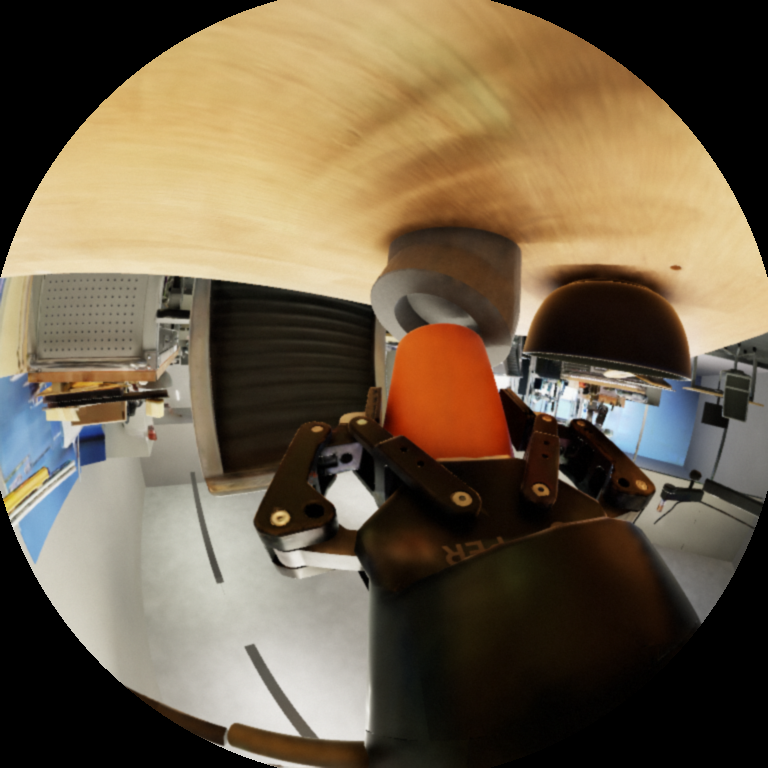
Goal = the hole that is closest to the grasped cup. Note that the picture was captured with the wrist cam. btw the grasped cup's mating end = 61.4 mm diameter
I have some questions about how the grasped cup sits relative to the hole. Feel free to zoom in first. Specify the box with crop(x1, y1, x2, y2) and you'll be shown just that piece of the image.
crop(310, 160, 600, 450)
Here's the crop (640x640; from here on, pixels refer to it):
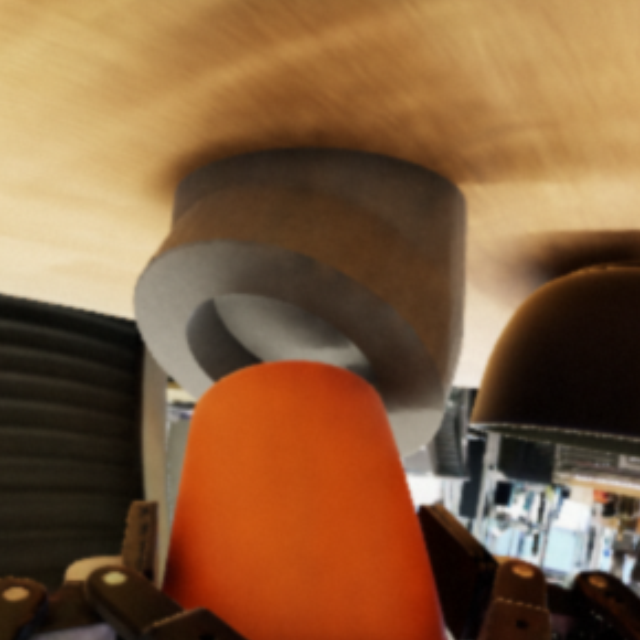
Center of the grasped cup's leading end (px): [287, 411]
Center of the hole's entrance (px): [280, 370]
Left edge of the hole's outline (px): [186, 326]
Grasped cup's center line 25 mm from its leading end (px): [292, 488]
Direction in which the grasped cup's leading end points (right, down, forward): [0.04, -0.91, 0.41]
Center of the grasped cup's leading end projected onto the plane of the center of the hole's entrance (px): [304, 374]
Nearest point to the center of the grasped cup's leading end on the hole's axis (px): [262, 406]
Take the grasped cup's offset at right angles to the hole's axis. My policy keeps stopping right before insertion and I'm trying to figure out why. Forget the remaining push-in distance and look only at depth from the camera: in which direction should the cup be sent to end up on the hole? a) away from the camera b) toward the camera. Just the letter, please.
a
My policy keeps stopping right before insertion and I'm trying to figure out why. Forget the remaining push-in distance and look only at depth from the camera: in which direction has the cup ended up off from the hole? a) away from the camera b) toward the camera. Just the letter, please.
b
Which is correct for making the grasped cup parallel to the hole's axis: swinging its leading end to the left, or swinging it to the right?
Right
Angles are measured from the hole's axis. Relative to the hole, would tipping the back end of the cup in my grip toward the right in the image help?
No
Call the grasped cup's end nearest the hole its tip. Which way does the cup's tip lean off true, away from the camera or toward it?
Away
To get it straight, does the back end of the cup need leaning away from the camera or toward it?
Away from the camera
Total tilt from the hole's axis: 26°
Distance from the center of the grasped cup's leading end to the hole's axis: 8.4 mm
